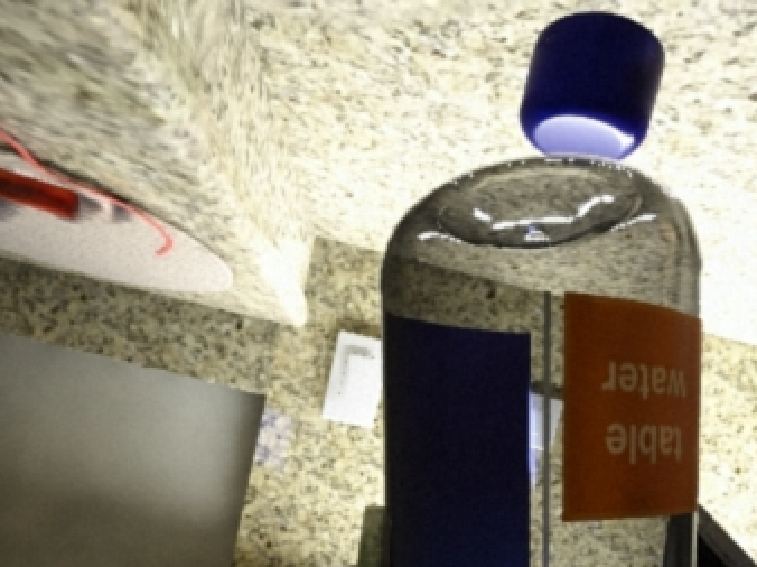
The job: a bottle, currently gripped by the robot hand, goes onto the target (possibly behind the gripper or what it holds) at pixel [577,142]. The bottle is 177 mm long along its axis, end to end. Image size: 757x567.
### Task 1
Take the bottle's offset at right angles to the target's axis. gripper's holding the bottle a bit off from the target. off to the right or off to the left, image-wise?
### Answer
to the left

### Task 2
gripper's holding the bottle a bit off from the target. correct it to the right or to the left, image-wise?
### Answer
to the right

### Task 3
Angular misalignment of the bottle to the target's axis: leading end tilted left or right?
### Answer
left

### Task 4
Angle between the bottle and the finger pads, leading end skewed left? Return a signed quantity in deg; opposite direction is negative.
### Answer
0.4

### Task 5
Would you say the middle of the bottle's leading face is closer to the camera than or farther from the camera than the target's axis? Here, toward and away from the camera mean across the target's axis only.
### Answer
closer

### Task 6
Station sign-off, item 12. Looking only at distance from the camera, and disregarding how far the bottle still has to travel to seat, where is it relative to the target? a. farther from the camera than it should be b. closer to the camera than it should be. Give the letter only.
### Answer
b
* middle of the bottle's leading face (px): (535, 207)
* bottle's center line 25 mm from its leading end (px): (535, 323)
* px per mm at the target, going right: 4.2
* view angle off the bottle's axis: 69.8 deg
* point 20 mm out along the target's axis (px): (556, 227)
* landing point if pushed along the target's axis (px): (560, 103)
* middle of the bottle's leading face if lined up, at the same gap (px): (554, 237)
